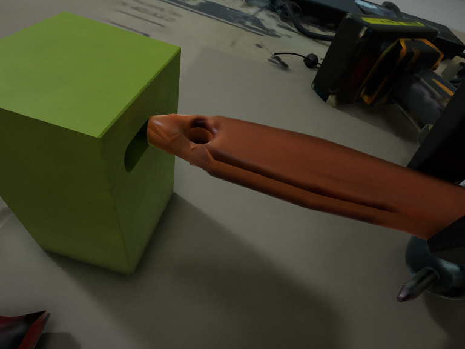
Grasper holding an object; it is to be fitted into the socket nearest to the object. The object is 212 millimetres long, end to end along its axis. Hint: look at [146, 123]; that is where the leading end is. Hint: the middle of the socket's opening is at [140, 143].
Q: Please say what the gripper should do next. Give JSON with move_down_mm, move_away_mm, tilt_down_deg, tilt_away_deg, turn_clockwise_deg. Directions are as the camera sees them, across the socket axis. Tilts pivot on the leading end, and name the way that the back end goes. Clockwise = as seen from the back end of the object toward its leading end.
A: {"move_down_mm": 6.8, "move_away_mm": 8.9, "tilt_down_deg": 0, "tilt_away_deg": 0, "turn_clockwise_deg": 0}
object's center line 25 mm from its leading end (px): [222, 146]
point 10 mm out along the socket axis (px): [168, 151]
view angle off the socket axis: 70°
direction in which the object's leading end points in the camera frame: [-0.96, -0.29, 0.00]
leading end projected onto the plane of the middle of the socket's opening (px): [136, 120]
